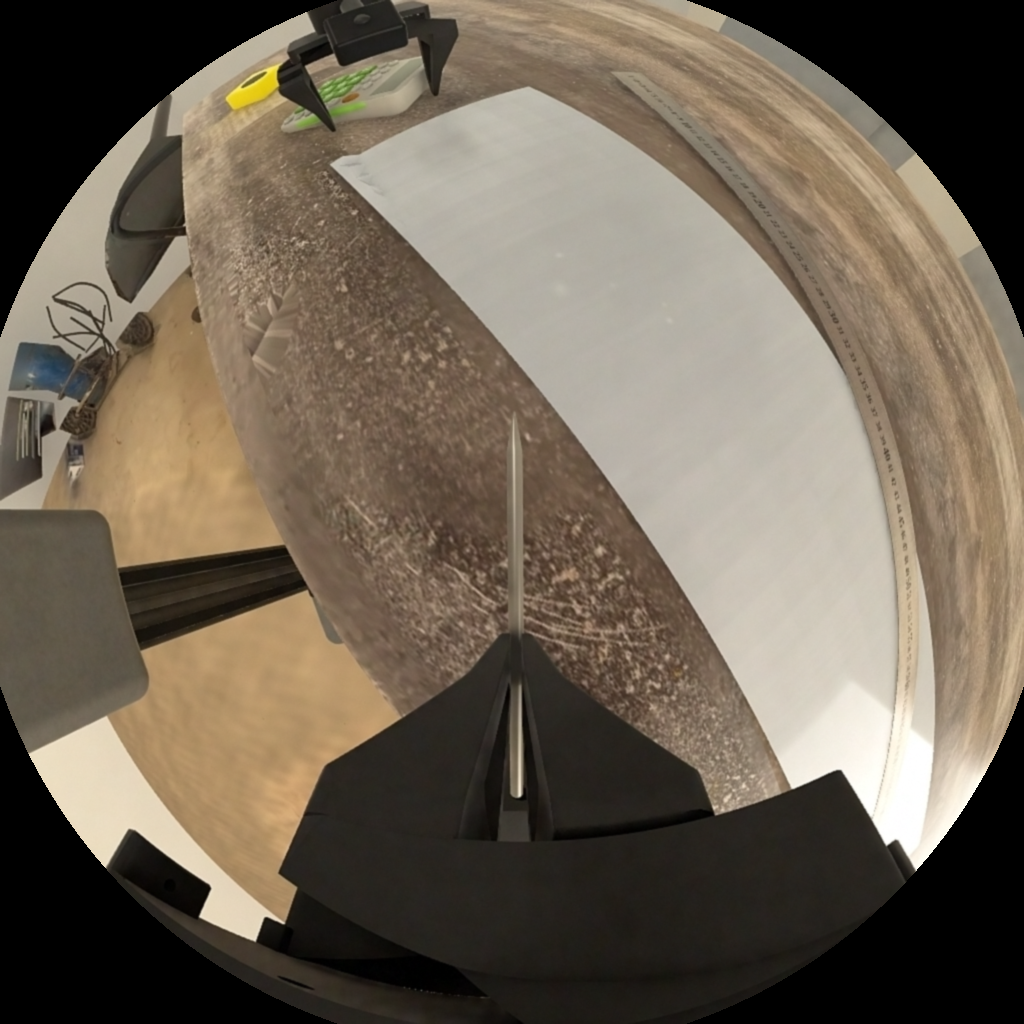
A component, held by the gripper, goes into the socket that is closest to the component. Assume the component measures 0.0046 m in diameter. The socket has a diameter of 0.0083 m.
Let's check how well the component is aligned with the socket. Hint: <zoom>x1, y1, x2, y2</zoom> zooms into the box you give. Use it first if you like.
<zoom>440, 730, 540, 830</zoom>
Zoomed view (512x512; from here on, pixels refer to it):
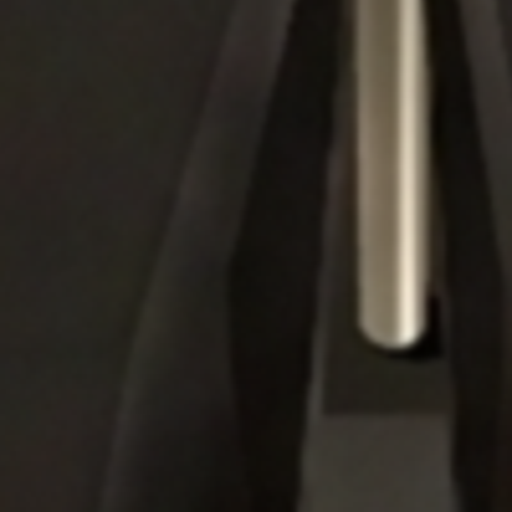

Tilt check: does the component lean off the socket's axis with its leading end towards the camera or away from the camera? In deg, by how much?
1° away

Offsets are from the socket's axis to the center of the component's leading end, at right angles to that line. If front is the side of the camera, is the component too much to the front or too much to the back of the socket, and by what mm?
Too much to the front, 6.7 mm.

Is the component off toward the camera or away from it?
toward

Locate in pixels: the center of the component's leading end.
x=393, y=331

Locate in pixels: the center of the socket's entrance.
x=420, y=327

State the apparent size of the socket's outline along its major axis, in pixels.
108

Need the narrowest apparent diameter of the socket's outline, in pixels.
68

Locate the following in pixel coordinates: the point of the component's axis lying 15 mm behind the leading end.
x=392, y=183

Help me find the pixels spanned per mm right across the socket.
13.3

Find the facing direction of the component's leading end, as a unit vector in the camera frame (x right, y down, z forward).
[0.01, 1.00, 0.01]

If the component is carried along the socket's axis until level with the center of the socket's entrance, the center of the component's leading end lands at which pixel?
x=395, y=385

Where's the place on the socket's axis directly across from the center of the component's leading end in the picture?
x=418, y=273

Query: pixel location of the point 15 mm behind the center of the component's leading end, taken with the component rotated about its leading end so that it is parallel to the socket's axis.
x=388, y=181

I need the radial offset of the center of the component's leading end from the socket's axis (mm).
7.0
